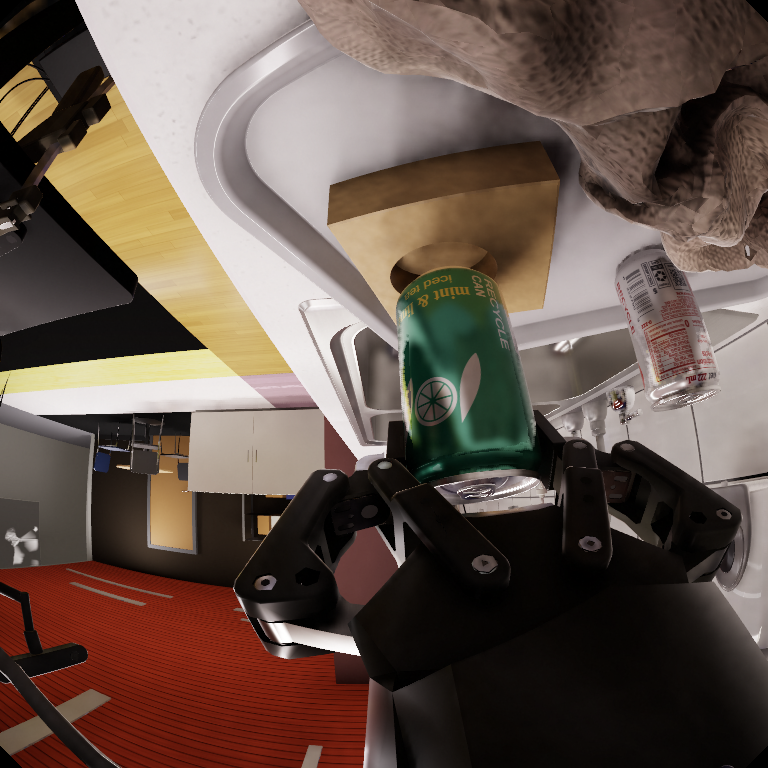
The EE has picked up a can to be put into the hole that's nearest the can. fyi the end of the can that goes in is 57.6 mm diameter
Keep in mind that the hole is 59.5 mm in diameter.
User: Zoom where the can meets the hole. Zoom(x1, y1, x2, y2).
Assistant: zoom(230, 150, 610, 530)
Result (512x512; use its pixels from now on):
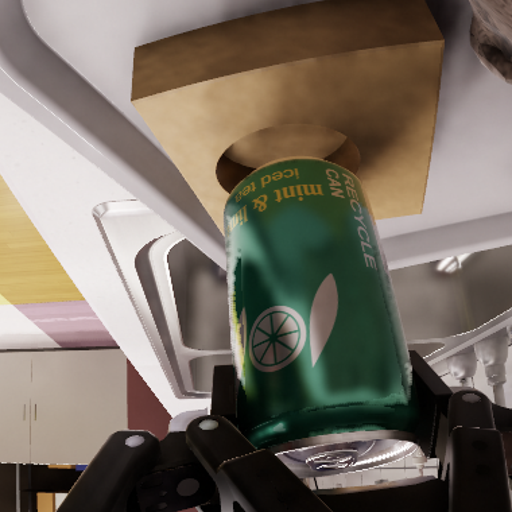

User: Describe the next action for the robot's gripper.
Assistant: Swing the can's tail end 2° to the left and 11° away from the viewer, pivoting on its leading end. Shift the can 3 mm toward the viewer. Then guide it straight in.
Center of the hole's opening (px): [288, 169]
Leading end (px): [293, 196]
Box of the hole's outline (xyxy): [215, 123, 360, 205]
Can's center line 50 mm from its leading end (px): [312, 304]
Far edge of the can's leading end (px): [298, 231]
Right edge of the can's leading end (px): [350, 188]
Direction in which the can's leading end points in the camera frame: [-0.03, -0.88, 0.48]
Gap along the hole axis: 12 mm
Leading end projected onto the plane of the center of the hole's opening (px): [290, 173]
